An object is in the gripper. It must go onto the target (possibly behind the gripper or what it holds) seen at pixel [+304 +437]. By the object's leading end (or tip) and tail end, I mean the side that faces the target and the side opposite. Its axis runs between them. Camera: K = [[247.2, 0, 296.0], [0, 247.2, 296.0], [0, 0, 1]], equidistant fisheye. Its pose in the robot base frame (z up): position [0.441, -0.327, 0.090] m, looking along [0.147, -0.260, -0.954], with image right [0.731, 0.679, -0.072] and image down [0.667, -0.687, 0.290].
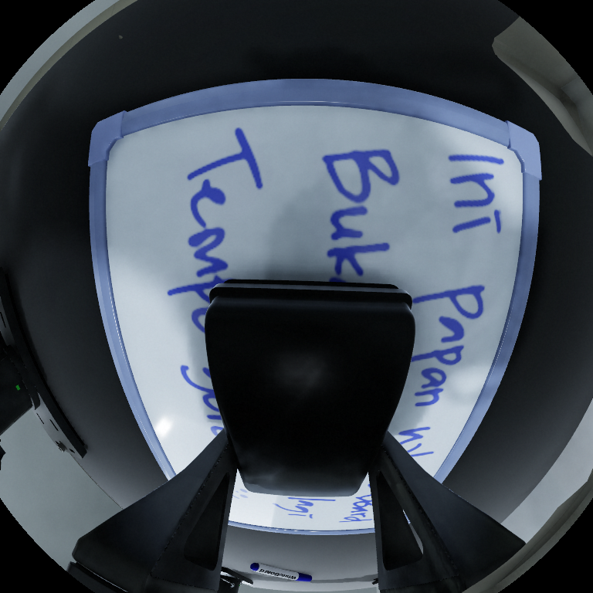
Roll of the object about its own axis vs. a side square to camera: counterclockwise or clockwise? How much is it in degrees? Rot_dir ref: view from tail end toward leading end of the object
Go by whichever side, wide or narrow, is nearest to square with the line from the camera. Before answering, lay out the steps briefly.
Across its leading end, its midline runs from (238, 407) to (372, 412)
Square to the camera, that would run from (238, 408) to (372, 411)
So it's rolled about 1° clockwise
So: clockwise, 1°

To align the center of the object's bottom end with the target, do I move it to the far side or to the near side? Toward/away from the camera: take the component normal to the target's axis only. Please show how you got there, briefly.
Leading end at (305, 412), target at (304, 437)
Gap along the axis ≈ 7.2 mm
Pushed straight on, it lands at (306, 401)
Its miss has a component of 36.5 px to the near side
Scale that way ≈ 1.5 px/mm
Offset = 36.5 / 1.5 = 24.3 mm
So: far side

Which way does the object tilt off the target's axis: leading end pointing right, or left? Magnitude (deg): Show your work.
Leading end at (305, 412)
20 mm back along its center line: (303, 454)
If it were straight, that would be at (302, 451)
The difference has a component of 1.2 px right
At about 2.97 px/mm, that's 1.2 / 2.97 = 0.4 mm
Its tail end leans asin(0.4 / 20) = 1° that way, so its leading end points left
So: left, 1°

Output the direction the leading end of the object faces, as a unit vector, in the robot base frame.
[-0.08, 0.06, -0.99]

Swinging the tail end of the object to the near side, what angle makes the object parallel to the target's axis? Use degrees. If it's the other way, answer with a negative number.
6

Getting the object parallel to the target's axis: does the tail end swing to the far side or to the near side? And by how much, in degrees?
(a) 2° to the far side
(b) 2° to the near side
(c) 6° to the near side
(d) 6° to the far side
c

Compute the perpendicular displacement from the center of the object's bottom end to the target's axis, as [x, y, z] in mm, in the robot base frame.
[16.5, -17.8, 0.0]

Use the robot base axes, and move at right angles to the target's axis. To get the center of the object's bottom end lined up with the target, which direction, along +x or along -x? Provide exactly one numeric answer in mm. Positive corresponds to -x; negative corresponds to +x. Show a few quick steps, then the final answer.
Move right ≈ 0.5 mm, along [0.75, 0.66, 0.00]
Move to the far side ≈ 24.3 mm, along [0.66, -0.75, 0.00]
x: 0.5 × 0.75 + 24.3 × 0.66 = 16.4 mm
So: -16.4

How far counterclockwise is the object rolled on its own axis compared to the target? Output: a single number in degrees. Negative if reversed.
0

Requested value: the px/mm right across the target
2.1
